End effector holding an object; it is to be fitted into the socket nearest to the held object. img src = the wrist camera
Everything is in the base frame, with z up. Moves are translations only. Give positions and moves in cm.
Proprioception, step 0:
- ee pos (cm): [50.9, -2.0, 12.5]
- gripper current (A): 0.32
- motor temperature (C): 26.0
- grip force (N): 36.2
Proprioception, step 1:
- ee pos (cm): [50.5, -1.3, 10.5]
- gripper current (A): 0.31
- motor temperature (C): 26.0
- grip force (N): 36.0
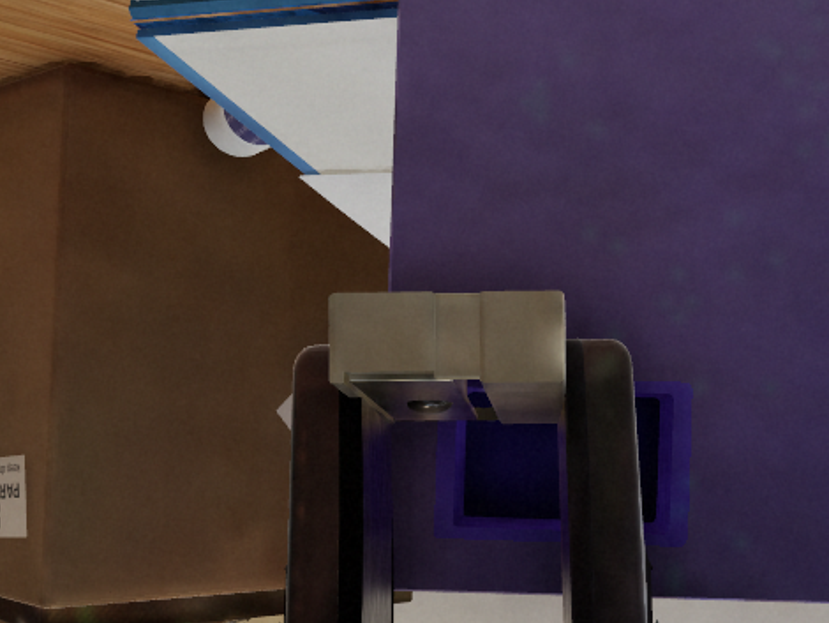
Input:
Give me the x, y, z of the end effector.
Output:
[50.5, -1.3, 10.5]
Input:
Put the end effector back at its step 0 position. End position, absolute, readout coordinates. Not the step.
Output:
[50.9, -2.0, 12.5]
